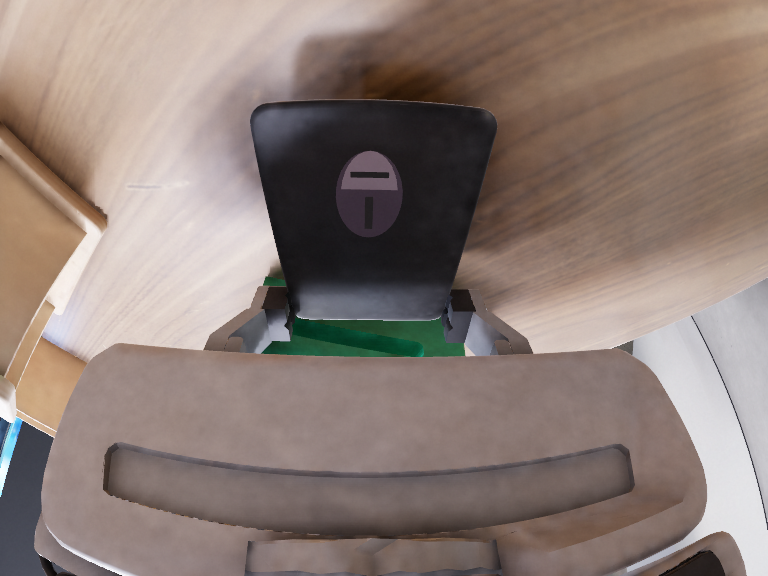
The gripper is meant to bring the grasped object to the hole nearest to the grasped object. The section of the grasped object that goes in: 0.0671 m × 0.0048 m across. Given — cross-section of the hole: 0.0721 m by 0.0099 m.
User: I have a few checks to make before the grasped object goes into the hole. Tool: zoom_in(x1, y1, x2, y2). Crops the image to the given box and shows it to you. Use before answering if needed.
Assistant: zoom_in(280, 50, 630, 400)
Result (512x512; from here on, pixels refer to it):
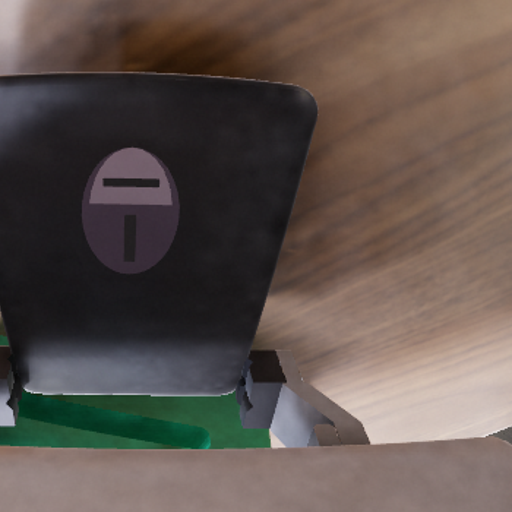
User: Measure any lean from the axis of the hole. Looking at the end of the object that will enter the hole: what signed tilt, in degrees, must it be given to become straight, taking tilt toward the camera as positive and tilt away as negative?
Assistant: 8°
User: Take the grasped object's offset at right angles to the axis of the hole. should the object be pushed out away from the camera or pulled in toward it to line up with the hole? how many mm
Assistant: pushed out away from the camera, 1.5 mm
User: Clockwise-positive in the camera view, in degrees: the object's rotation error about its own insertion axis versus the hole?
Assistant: -3°
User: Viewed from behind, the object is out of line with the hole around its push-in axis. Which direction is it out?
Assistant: Counterclockwise
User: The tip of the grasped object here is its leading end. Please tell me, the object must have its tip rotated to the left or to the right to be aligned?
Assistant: To the left.
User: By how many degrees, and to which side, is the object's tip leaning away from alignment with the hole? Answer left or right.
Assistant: 13 degrees, right
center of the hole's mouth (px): (112, 422)
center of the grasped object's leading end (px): (129, 391)
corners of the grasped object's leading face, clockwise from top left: (30, 384), (228, 386), (230, 397), (29, 395)
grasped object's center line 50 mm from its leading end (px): (132, 275)
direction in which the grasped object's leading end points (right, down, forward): [-0.05, 0.61, 0.79]
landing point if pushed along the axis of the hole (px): (112, 426)
